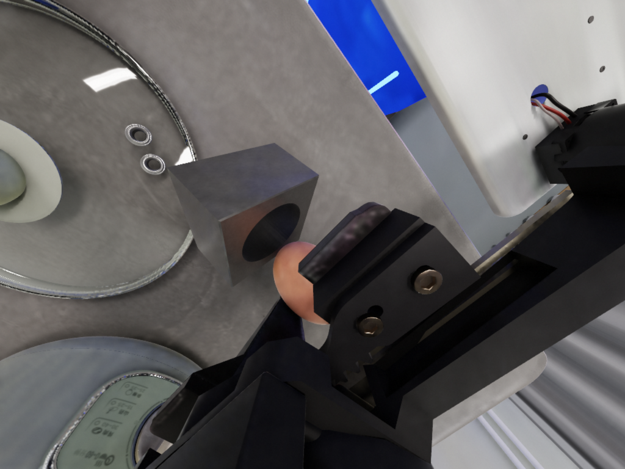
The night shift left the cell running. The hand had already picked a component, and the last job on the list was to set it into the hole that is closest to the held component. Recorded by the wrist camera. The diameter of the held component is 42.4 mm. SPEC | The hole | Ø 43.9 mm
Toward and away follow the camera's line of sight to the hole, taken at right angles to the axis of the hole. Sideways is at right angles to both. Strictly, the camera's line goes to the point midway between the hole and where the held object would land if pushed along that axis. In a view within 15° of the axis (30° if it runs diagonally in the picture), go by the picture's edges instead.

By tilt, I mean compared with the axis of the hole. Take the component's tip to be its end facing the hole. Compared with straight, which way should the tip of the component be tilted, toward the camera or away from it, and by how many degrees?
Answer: Toward the camera, 4°
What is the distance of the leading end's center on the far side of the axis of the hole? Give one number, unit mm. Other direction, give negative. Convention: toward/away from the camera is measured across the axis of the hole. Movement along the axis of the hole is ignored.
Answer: +27.9
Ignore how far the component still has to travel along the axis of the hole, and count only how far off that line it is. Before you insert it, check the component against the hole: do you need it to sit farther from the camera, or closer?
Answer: Closer
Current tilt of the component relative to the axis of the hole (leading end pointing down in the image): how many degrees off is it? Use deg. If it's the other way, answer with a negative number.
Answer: -8
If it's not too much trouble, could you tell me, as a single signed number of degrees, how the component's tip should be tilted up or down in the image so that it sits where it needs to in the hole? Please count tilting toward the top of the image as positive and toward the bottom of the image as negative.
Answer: -8°
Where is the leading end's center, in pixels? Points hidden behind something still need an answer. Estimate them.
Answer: [284, 248]
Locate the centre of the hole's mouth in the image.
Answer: [274, 233]
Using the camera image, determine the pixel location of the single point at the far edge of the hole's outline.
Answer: [283, 243]
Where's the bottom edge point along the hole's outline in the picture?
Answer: [247, 261]
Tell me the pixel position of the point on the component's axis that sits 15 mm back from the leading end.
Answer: [296, 263]
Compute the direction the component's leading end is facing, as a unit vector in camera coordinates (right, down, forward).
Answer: [-0.62, -0.69, 0.37]
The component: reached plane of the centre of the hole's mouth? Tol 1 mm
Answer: Yes
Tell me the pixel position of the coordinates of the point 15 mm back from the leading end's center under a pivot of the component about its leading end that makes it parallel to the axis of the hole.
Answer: [299, 261]
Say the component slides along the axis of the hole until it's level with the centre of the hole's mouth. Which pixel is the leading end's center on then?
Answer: [283, 247]
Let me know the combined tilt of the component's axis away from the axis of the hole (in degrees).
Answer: 9 degrees
